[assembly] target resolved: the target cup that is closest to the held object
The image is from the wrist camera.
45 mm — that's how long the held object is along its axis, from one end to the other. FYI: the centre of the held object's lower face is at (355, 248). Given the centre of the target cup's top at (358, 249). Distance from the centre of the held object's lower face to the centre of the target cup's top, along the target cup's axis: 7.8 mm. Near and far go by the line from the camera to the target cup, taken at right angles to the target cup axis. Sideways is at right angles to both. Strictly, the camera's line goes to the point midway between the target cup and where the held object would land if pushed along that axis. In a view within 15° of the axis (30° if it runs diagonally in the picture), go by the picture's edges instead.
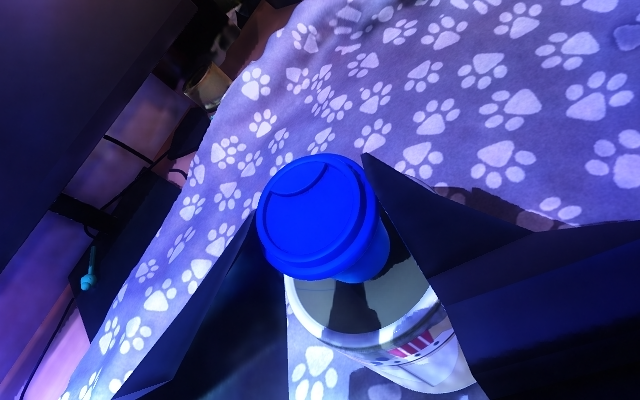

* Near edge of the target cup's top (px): (432, 307)
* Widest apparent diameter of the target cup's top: 190 px
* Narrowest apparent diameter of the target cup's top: 156 px
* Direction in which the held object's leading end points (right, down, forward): [0.40, 0.38, 0.83]
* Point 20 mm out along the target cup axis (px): (331, 229)
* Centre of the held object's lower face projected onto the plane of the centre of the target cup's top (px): (365, 255)

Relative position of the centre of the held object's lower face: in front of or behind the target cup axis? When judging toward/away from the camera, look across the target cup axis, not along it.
In front

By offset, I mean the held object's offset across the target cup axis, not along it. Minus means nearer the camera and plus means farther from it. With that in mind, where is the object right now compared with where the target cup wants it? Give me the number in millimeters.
-4.7 mm

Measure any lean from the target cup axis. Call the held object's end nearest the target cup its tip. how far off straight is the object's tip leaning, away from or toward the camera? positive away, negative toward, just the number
+14°

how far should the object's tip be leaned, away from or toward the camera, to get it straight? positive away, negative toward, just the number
-14°
